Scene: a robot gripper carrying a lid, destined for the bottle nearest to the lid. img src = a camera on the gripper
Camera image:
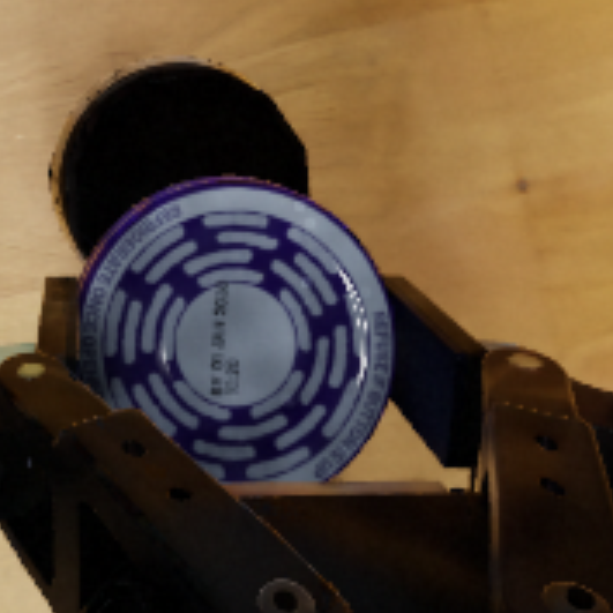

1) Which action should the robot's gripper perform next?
Tilt the lid's tail end 3.1° down in the image, pivoting on its leading end. Shift the lid 6 mm left and 28 mm up in the image. Then slide it straight on.
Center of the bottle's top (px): (188, 191)
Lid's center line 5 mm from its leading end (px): (232, 341)

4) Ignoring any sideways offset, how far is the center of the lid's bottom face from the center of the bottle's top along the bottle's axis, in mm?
Can't tell exactly when looking along the axis: about 19 to 39 mm. A look from the side would settle it.
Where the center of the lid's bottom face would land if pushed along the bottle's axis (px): (211, 309)
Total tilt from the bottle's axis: 3.6°
